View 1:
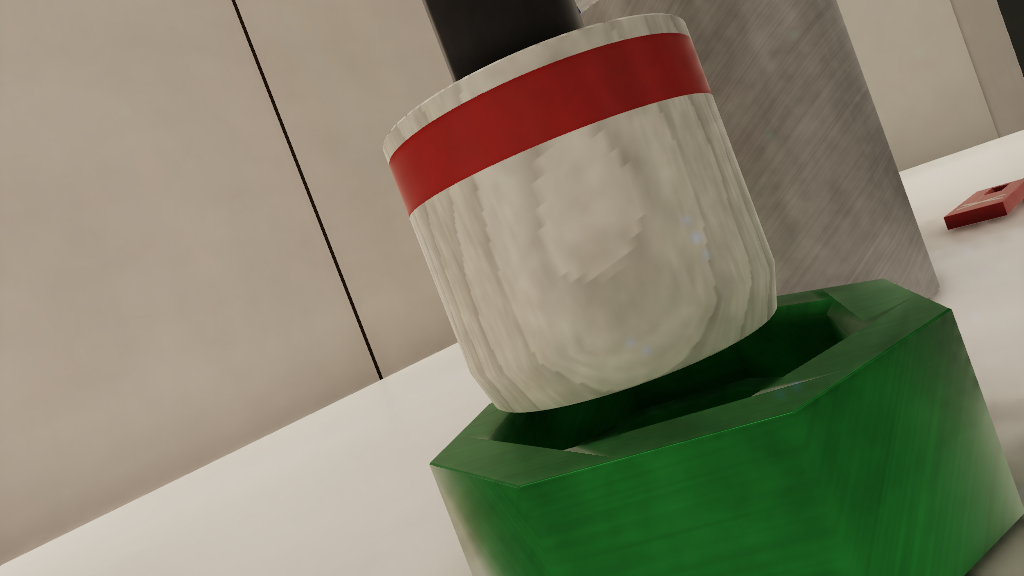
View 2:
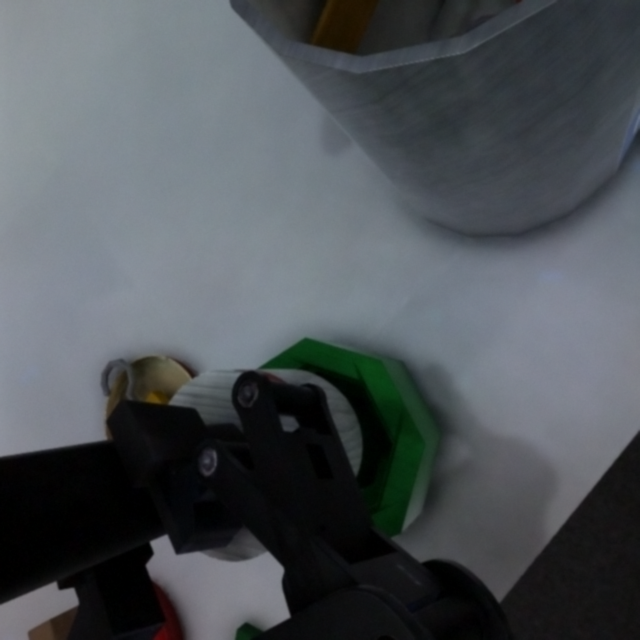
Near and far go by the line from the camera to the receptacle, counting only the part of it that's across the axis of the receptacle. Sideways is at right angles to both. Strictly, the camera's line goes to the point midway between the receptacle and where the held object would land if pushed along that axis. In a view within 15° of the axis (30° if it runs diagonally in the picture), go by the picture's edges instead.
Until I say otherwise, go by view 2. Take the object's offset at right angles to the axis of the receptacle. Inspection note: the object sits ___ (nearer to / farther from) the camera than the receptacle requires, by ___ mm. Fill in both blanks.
Farther from, 3.0 mm

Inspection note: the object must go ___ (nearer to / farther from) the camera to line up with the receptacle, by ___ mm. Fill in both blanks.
Nearer to, 3.0 mm

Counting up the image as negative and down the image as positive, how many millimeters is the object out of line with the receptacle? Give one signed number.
-3.7 mm
